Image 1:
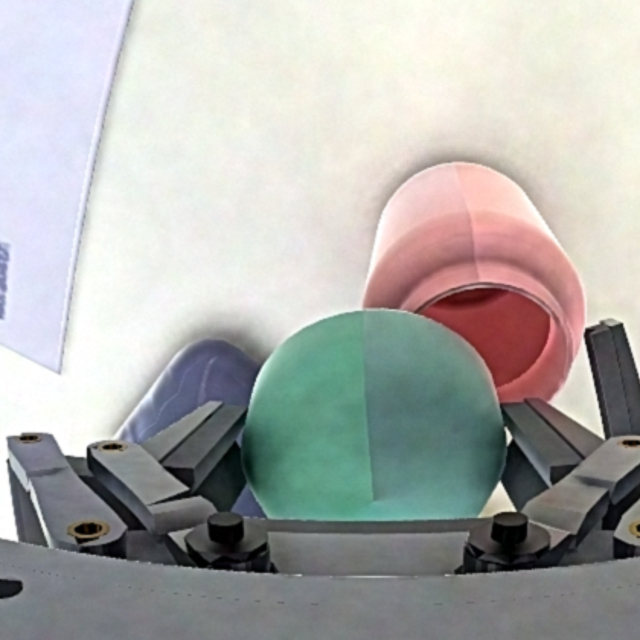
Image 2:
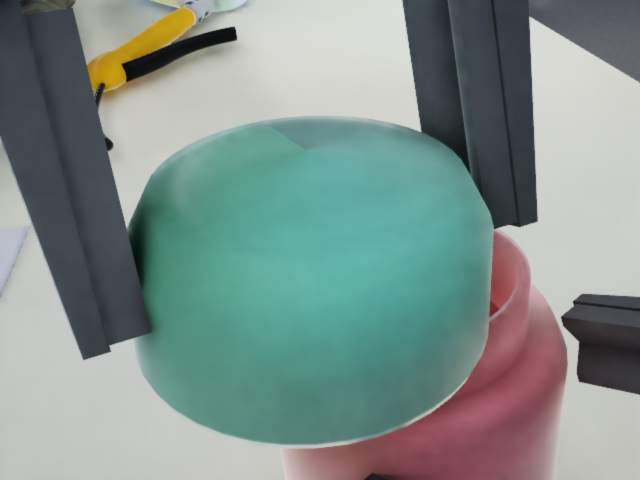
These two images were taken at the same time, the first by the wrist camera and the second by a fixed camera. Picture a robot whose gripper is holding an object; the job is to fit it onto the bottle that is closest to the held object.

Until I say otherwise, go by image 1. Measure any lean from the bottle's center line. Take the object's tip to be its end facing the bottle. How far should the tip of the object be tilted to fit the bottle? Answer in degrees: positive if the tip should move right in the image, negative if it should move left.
+4°
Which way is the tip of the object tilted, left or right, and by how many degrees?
Left, 4 degrees
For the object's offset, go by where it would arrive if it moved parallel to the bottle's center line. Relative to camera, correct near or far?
Near
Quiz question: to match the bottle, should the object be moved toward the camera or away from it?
Toward it
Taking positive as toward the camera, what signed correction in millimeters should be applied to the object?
+12.3 mm
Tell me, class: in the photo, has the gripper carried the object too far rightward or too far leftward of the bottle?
It has carried it too far leftward.
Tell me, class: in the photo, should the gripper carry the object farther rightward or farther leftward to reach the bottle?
It should carry it farther rightward.
